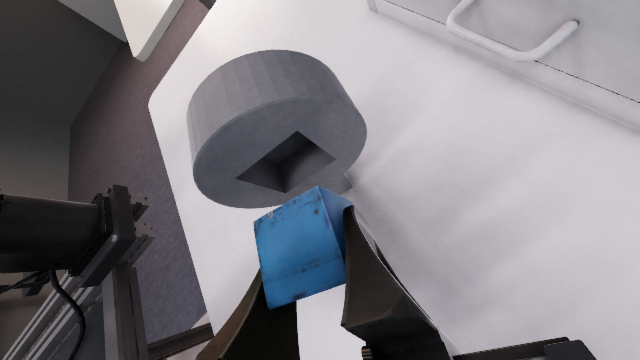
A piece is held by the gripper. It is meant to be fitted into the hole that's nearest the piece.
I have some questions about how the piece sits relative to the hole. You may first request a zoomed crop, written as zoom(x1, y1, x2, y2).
zoom(170, 100, 400, 330)
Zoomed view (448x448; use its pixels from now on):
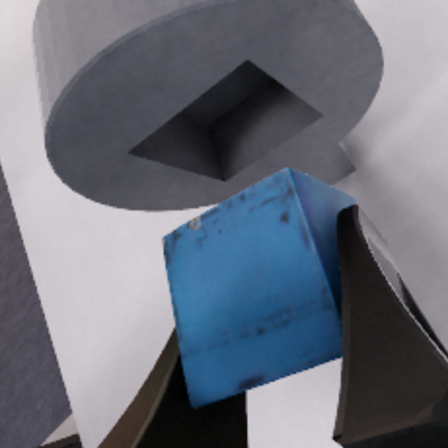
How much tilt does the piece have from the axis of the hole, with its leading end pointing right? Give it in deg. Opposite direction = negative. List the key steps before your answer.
Leading end at (265, 214)
30 mm back along its center line: (290, 301)
If it were straight, that would be at (297, 298)
The difference has a component of 6.6 px left
At about 3.21 px/mm, that's 6.6 / 3.21 = 2.1 mm
Its tail end leans asin(2.1 / 30) = 4° that way, so its leading end points right
=> 4
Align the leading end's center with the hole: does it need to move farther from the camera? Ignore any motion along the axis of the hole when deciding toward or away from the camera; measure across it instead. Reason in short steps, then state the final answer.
Leading end at (265, 214), hole at (234, 132)
Gap along the axis ≈ 30.2 mm
Pushed straight in, it lands at (238, 143)
Its miss has a component of 11.4 px farther from the camera
Scale that way ≈ 1.41 px/mm
Offset = 11.4 / 1.41 = 8.1 mm
=> No
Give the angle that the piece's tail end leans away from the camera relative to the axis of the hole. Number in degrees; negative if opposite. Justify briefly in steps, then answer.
If it were straight, the piece would be seen about 70° from end-on
It's seen about 70° from end-on
Its tail end leans 70 - 70 = 0°
=> 0
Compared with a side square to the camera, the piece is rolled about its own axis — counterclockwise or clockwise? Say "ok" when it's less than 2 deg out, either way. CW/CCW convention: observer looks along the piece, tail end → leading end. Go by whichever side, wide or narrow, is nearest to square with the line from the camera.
Counterclockwise
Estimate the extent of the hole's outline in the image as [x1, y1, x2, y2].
[126, 59, 324, 181]
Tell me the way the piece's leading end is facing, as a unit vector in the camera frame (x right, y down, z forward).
[-0.30, -0.85, 0.44]
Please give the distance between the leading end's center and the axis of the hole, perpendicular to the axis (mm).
8.1
